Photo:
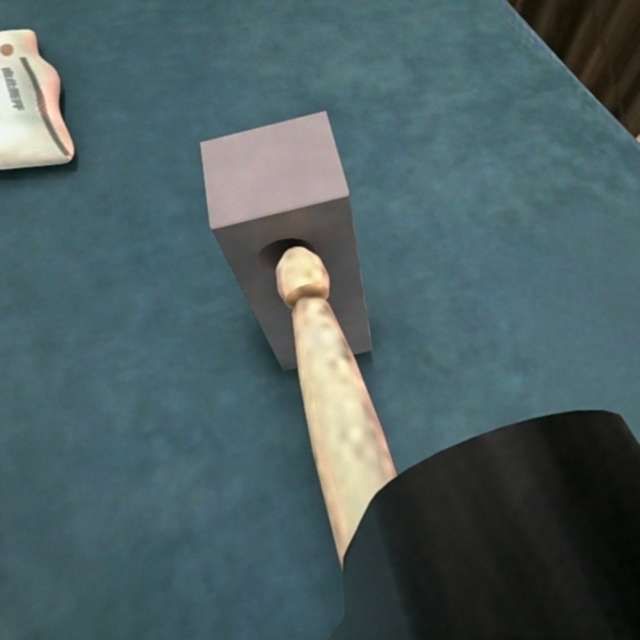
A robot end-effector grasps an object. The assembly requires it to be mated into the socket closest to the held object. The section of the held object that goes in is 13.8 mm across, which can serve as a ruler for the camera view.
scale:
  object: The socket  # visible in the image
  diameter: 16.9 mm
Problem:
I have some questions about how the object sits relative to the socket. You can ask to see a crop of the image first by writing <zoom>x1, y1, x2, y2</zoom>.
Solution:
<zoom>180, 180, 440, 440</zoom>
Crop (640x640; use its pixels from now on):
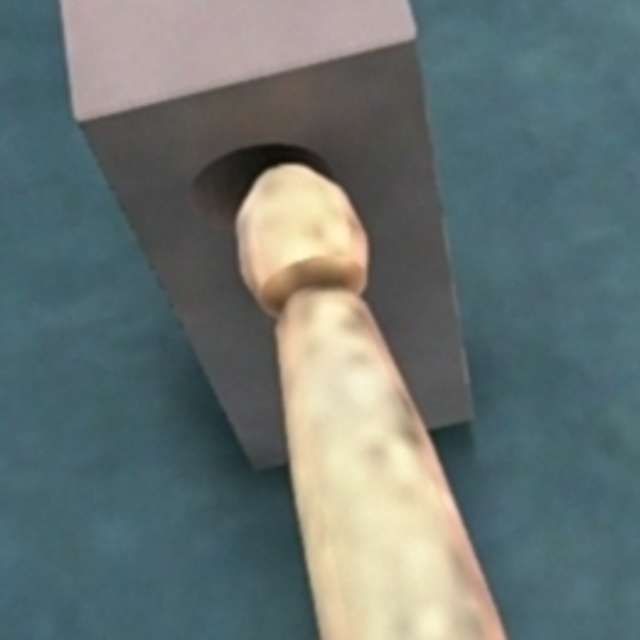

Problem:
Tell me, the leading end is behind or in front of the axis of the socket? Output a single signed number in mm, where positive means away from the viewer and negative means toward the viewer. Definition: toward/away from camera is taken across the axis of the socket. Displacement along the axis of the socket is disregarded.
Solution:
-5.2

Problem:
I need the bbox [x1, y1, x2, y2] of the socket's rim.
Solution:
[188, 143, 334, 234]

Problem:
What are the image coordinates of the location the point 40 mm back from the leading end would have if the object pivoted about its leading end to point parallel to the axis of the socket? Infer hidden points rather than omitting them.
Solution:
[347, 498]

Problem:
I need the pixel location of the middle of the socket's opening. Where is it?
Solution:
[261, 190]

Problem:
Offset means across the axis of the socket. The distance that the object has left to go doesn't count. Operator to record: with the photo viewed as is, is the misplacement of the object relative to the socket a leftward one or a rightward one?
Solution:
Rightward

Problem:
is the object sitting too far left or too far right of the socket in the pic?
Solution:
too far right

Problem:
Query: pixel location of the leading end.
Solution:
[280, 174]

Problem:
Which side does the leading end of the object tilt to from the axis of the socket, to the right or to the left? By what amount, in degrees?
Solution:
Left, 3.2°

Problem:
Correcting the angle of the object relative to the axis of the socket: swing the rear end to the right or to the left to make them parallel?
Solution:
Left

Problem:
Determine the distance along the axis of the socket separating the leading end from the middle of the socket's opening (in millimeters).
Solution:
2.1 mm

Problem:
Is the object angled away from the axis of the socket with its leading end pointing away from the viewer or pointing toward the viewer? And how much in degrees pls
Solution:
Away, 1.7°

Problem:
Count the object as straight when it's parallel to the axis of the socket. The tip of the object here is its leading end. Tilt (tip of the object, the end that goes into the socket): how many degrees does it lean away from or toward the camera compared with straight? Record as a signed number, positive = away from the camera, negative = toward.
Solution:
1.7°

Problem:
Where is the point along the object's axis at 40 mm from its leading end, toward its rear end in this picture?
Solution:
[369, 488]

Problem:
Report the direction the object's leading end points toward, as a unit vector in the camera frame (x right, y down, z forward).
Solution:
[-0.24, -0.82, 0.52]
